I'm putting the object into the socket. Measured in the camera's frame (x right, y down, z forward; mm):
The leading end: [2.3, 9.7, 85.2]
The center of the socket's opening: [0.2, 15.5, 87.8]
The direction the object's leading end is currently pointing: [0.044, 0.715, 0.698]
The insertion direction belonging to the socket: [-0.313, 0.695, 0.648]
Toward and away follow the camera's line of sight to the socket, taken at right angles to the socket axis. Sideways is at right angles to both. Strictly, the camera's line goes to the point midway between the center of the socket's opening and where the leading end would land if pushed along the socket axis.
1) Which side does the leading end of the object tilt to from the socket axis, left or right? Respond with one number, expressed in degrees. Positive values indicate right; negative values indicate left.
18.6
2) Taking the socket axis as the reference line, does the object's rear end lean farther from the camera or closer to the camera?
closer
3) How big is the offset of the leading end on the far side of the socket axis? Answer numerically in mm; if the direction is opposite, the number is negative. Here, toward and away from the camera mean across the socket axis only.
2.0
